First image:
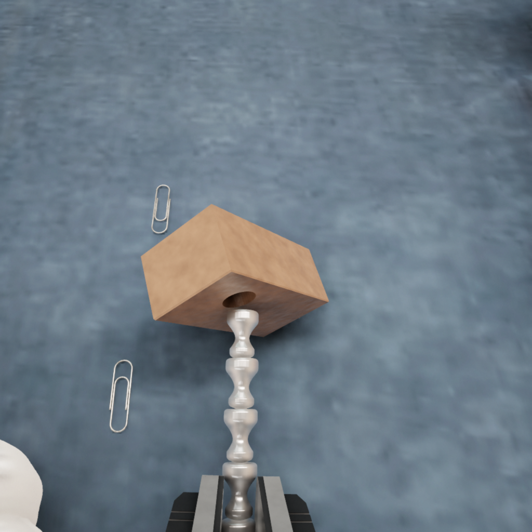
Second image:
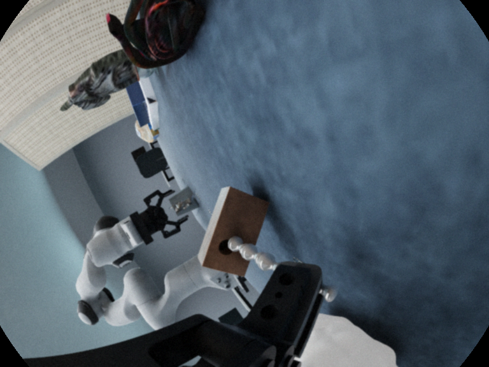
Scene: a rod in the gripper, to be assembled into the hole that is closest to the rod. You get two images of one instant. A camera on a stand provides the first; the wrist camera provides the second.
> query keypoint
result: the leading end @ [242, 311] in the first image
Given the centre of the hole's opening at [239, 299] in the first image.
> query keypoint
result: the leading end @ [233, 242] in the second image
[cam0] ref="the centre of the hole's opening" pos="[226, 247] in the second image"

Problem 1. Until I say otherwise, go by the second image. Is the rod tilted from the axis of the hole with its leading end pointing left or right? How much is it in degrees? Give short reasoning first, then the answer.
Leading end at [233, 242]
50 mm back along its center line: [287, 271]
If it were straight, that would be at [265, 263]
The difference has a component of 24.8 px right
At about 1.74 px/mm, that's 24.8 / 1.74 = 14.3 mm
Its back end leans asin(14.3 / 50) = 17° that way, so its leading end points left
Answer: 17° left

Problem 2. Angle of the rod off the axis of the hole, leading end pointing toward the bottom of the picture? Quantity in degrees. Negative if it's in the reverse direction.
-9

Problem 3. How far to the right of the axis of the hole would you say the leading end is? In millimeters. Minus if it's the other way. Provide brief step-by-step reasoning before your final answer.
Leading end at [233, 242], hole at [226, 247]
Gap along the axis ≈ 2.3 mm
Pushed straight in, it lands at [232, 242]
Its miss has a component of 6.4 px right
Scale that way ≈ 1.34 px/mm
Offset = 6.4 / 1.34 = 4.8 mm
Answer: 4.8

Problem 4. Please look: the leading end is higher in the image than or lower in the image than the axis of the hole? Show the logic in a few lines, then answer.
Leading end at [233, 242], hole at [226, 247]
Gap along the axis ≈ 2.3 mm
Pushed straight in, it lands at [232, 242]
Its miss has a component of 4.7 px toward the top of the picture
Scale that way ≈ 1.34 px/mm
Offset = 4.7 / 1.34 = 3.5 mm
Answer: higher

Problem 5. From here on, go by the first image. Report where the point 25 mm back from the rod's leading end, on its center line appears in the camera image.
[241, 386]

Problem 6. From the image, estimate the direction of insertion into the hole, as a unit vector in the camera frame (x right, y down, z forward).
[-0.28, -0.86, 0.43]

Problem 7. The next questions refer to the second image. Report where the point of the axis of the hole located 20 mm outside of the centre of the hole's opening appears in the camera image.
[235, 254]

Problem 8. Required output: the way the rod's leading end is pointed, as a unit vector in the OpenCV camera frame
[-0.60, -0.09, 0.79]

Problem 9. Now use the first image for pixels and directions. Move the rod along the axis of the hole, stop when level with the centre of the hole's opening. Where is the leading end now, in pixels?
[241, 306]
